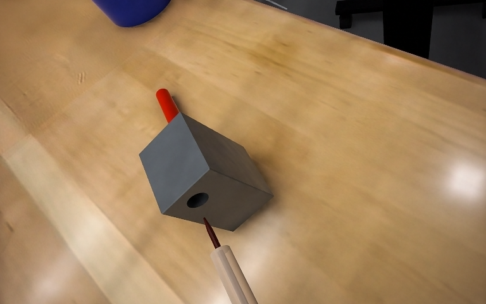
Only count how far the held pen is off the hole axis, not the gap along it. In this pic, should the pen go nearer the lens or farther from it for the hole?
Farther
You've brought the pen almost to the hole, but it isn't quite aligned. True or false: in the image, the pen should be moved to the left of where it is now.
False
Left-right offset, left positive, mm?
0.7 mm
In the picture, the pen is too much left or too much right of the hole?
Too much left
